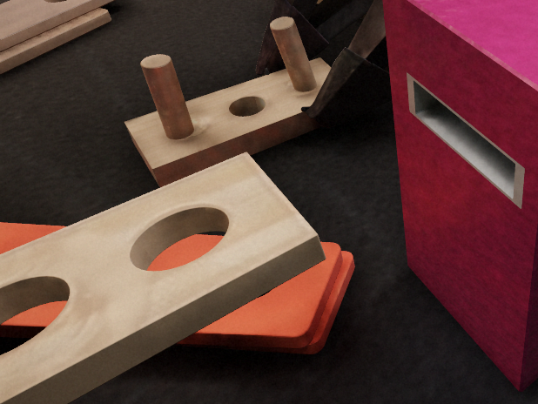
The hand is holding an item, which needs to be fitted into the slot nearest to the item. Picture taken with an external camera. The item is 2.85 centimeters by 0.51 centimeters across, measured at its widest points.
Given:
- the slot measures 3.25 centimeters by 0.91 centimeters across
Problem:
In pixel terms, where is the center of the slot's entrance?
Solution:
(460, 136)

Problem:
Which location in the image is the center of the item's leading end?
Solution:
(284, 200)

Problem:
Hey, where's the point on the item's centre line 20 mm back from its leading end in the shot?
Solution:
(143, 268)

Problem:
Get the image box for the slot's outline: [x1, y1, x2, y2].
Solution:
[413, 80, 515, 199]

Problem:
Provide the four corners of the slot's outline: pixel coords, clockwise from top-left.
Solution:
(413, 80), (515, 163), (513, 199), (415, 114)

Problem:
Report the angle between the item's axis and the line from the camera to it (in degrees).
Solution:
82

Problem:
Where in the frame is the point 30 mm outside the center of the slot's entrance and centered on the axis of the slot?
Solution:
(314, 207)

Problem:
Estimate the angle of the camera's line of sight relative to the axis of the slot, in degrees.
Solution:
63

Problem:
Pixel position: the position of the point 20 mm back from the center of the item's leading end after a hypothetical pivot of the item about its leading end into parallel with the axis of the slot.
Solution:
(142, 266)

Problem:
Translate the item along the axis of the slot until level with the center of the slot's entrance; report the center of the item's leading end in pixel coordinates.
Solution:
(457, 120)

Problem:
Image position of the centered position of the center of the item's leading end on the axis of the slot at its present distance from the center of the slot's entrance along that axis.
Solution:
(291, 219)

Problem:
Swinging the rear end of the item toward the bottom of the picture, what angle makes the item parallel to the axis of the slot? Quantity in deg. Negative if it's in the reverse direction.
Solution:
-1

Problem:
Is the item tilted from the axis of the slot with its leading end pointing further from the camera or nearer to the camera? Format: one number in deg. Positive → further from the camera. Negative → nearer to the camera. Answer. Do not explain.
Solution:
-2

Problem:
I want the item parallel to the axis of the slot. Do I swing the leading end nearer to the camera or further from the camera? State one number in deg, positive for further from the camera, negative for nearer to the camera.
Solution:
2

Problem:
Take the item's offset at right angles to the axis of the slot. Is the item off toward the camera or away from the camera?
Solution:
toward the camera

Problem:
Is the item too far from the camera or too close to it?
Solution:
Too close to the camera, by 1.8 mm.

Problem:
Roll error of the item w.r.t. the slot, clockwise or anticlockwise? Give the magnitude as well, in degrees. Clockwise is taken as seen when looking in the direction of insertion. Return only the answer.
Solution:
8° anticlockwise

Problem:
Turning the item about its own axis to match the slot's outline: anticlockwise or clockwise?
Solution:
clockwise
